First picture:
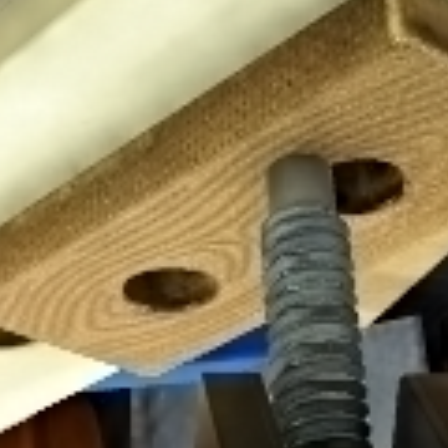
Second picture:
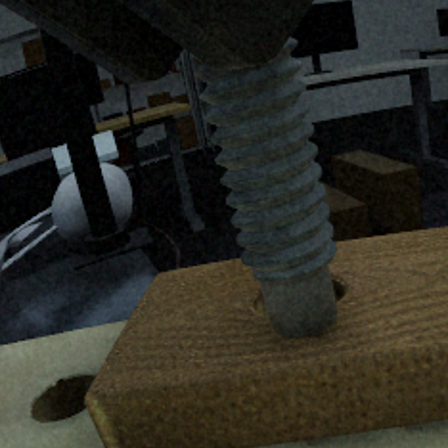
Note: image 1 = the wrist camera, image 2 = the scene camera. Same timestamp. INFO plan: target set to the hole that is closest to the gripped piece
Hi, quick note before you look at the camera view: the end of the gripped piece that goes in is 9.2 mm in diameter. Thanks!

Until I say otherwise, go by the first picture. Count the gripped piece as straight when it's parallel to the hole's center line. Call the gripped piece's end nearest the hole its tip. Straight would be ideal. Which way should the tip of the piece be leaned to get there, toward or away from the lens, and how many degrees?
Toward the lens, 3°

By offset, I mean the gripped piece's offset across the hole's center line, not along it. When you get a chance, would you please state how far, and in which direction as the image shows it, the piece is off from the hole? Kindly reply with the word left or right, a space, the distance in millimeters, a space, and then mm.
left 7.1 mm

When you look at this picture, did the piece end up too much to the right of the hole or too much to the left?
left

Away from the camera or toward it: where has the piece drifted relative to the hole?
Toward it

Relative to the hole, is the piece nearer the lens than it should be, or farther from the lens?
Nearer
